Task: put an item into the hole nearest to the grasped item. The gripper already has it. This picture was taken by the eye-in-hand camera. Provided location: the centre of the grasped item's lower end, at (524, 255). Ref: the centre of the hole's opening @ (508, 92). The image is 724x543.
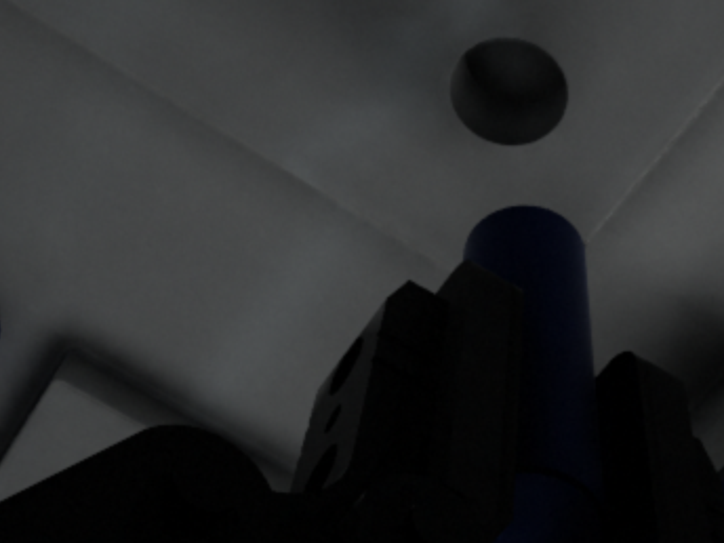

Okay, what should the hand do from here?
Swing the item's rear end 6 degrees left, pivoting on its leading end. Move the item 0.008 m left and 0.012 m to the near side. Then guide it straight in.
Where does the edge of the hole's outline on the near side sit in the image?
(520, 39)
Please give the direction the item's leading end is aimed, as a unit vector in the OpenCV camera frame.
[-0.03, -0.45, 0.89]
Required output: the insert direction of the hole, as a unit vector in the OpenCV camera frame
[0.08, -0.45, 0.89]
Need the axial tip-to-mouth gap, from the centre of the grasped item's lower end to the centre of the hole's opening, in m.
0.021
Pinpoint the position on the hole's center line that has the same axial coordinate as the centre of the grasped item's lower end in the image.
(487, 163)
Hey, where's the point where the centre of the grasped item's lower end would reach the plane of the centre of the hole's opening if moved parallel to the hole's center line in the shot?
(540, 177)
